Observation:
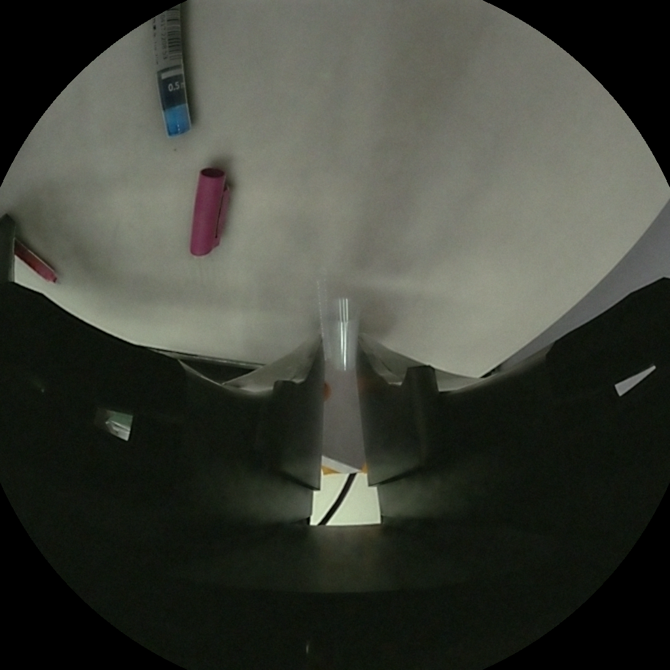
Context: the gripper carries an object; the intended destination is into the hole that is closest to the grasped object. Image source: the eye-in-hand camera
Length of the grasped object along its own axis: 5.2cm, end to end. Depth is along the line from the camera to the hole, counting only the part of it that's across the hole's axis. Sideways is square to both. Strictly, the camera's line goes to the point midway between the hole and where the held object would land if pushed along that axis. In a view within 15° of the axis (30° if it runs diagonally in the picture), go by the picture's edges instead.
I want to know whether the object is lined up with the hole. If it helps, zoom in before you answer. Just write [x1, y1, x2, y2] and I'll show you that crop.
[240, 240, 430, 430]
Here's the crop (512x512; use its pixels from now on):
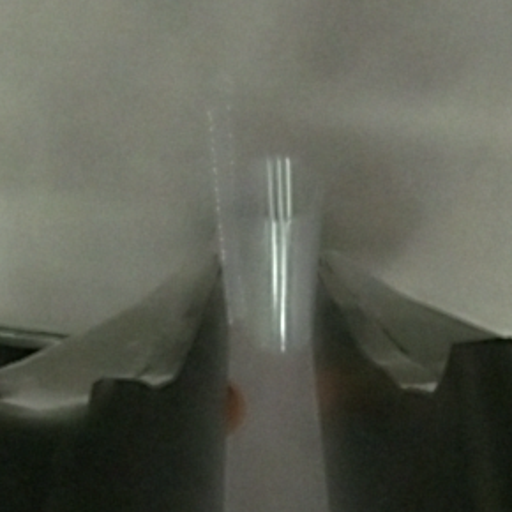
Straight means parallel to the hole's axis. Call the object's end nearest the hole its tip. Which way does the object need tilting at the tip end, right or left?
Left
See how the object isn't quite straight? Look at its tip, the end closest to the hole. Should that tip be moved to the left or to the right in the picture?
Left
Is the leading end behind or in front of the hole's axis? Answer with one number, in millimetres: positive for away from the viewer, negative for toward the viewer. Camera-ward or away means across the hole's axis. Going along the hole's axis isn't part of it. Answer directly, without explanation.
7
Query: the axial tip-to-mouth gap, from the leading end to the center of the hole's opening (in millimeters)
29 mm
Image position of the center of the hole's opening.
(201, 401)
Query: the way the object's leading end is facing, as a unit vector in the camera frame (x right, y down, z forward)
[0.03, 0.59, 0.81]
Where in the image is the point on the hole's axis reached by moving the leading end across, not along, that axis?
(229, 341)
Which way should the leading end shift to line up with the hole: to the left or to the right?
left
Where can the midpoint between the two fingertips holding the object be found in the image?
(267, 251)
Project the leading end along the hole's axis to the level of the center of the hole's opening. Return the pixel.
(236, 384)
